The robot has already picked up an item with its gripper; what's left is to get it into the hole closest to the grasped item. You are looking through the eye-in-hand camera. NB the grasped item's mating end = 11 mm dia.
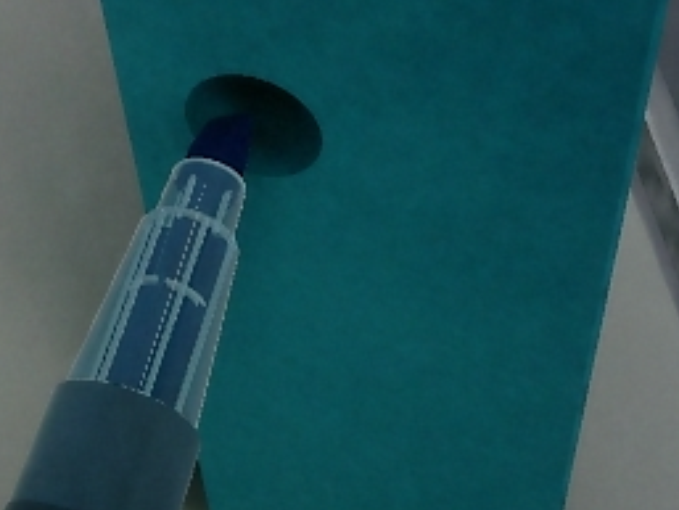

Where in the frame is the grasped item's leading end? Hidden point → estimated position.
[232, 117]
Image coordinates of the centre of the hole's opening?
[252, 127]
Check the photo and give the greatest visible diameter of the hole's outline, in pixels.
144 px
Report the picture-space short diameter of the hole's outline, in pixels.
92 px
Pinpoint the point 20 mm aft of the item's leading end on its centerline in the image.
[156, 331]
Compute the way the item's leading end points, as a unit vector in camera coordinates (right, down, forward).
[0.34, -0.78, 0.52]
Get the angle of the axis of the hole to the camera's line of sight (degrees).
49.8°
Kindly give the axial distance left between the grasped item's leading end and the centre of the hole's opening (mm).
0.4 mm
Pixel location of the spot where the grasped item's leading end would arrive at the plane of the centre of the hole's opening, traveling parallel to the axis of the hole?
[233, 113]
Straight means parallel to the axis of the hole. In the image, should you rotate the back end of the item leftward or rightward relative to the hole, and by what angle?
Leftward, 4.4°
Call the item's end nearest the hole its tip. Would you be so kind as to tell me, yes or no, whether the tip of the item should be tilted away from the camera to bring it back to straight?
Yes
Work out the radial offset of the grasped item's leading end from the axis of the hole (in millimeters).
1.9 mm
